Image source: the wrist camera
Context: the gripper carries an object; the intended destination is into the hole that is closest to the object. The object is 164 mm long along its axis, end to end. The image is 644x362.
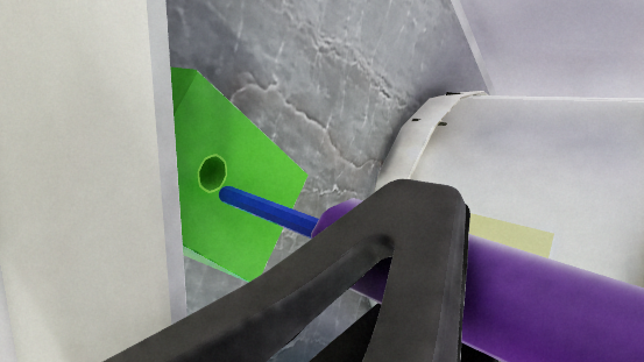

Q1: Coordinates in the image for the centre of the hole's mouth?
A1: (212, 173)
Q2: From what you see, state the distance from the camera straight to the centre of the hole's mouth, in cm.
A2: 16.1 cm
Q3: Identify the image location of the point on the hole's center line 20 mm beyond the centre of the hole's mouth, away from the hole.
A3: (264, 187)
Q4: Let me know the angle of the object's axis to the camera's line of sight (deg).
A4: 36.8
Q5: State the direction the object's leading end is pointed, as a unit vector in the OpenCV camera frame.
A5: [-0.66, -0.21, 0.72]
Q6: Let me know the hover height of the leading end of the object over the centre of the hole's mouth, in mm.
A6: 2
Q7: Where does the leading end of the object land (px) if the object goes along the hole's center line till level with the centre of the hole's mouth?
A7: (217, 191)
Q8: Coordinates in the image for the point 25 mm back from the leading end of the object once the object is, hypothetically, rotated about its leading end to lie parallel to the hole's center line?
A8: (288, 212)
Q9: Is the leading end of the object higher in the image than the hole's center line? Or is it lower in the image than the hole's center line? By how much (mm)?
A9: 4 mm lower
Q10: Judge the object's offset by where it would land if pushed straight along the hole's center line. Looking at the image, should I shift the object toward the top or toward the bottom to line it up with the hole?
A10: Shift it toward the top of the image.
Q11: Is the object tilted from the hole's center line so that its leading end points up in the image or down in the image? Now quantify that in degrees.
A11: 2.8° up
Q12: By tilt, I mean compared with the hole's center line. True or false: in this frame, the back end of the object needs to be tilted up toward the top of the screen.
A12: True
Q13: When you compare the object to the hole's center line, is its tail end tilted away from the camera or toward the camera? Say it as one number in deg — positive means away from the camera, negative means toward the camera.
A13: -8.0
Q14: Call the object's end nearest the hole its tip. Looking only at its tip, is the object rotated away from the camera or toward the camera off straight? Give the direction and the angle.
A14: Away from the camera, 8.0°
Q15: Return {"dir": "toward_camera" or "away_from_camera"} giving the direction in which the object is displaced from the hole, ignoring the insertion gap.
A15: {"dir": "away_from_camera"}
